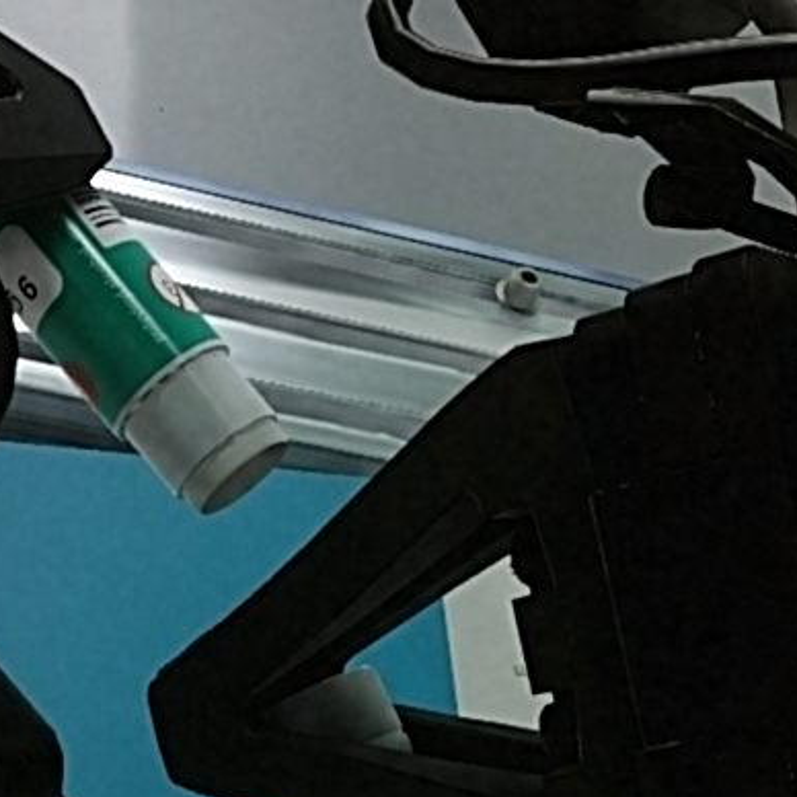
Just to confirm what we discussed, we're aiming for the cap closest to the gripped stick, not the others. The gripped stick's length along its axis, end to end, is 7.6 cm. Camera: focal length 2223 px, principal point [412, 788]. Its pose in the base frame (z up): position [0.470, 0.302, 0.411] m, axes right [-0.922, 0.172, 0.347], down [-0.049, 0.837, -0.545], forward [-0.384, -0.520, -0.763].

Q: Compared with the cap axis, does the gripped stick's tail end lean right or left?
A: Left
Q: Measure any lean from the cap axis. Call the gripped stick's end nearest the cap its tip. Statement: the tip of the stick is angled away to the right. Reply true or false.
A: true
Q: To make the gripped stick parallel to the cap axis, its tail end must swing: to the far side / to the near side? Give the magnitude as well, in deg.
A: 0°
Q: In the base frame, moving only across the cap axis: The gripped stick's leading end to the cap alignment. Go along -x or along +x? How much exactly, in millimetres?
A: +x, 4 mm
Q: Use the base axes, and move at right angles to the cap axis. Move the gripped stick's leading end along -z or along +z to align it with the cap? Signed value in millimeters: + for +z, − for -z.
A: -3
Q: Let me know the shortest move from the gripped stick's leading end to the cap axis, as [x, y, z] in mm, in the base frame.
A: [4.3, 1.2, -2.5]
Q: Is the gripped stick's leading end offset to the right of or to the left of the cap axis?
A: Right
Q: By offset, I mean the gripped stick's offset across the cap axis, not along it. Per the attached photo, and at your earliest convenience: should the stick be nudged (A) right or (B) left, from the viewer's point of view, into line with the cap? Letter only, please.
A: B
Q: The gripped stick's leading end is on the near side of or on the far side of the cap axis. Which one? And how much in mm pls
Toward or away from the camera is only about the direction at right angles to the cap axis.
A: Hard to tell from this view: probably between 7 mm to the near side and 4 mm to the far side. A closer look or another angle would help.
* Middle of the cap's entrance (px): [307, 697]
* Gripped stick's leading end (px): [246, 480]
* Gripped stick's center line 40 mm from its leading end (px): [59, 255]
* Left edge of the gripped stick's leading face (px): [200, 517]
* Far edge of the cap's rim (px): [310, 704]
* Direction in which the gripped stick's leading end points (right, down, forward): [0.64, 0.77, -0.06]
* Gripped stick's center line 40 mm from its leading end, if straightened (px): [121, 216]
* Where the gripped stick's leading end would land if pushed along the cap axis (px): [341, 681]
